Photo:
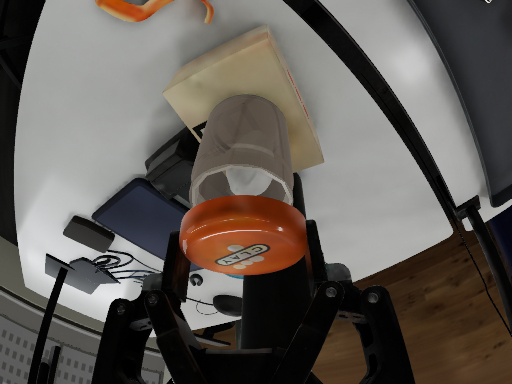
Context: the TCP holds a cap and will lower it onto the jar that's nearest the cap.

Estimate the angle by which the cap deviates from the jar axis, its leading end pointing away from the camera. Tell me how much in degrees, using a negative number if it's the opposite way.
-6

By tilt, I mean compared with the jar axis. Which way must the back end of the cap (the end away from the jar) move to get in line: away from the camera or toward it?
Toward it

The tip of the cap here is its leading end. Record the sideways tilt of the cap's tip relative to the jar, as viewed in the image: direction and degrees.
Left, 3°

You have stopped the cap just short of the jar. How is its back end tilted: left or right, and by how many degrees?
Right, 3°

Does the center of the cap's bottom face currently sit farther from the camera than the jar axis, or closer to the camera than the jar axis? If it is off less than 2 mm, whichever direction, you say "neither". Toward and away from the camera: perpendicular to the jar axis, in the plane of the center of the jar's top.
Closer

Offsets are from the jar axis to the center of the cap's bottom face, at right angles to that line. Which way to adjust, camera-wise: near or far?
Far.

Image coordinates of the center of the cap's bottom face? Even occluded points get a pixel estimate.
[244, 231]

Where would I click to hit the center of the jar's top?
[241, 203]

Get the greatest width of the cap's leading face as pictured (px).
126 px

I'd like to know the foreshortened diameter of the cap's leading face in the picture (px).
62 px

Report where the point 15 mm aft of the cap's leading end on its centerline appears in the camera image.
[243, 255]

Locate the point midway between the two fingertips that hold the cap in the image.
[244, 223]

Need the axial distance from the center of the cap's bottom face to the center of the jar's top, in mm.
23.4 mm

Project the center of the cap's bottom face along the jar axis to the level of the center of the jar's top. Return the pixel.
[245, 201]
